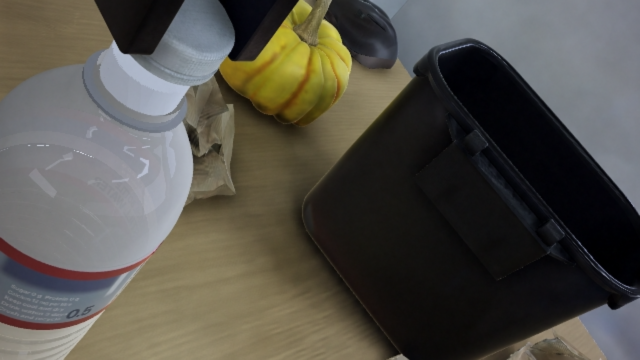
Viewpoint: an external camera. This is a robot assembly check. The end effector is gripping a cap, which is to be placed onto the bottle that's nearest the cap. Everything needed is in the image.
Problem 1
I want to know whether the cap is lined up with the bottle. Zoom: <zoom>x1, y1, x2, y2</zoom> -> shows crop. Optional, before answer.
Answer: <zoom>40, 0, 230, 190</zoom>
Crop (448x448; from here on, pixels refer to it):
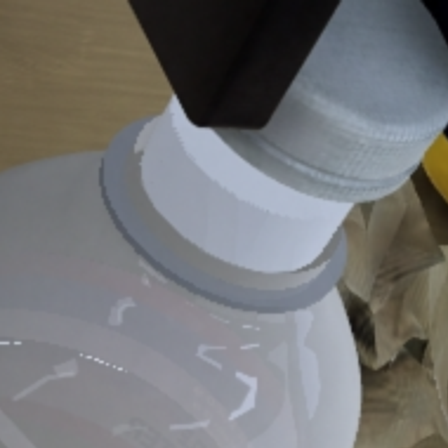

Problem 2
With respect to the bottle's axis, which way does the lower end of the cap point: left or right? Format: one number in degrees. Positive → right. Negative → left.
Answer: -4

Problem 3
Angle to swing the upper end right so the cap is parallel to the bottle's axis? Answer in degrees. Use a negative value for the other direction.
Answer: -4

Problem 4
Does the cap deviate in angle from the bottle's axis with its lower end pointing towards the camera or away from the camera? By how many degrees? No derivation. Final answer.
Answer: Away, 4°

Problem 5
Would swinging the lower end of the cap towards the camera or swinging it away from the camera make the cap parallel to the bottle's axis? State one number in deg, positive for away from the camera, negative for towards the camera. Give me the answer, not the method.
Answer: -4

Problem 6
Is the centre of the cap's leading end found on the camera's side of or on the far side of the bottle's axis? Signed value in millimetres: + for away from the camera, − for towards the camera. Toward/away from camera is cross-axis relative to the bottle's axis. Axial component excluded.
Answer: +0.2

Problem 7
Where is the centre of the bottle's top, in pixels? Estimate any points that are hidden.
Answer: [270, 143]

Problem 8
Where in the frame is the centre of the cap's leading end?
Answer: [301, 96]

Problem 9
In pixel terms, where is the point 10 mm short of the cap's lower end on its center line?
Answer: [346, 35]

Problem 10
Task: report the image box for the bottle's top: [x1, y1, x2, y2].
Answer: [170, 68, 361, 219]

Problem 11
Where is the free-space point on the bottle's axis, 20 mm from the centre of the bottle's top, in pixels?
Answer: [350, 9]

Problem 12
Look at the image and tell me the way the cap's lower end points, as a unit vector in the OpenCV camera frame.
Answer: [-0.63, 0.48, 0.61]

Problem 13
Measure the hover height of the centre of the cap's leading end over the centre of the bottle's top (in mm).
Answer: 7.5 mm

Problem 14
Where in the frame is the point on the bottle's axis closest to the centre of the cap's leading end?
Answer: [298, 95]

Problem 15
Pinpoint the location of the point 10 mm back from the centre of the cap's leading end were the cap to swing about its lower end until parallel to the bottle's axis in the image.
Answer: [342, 28]
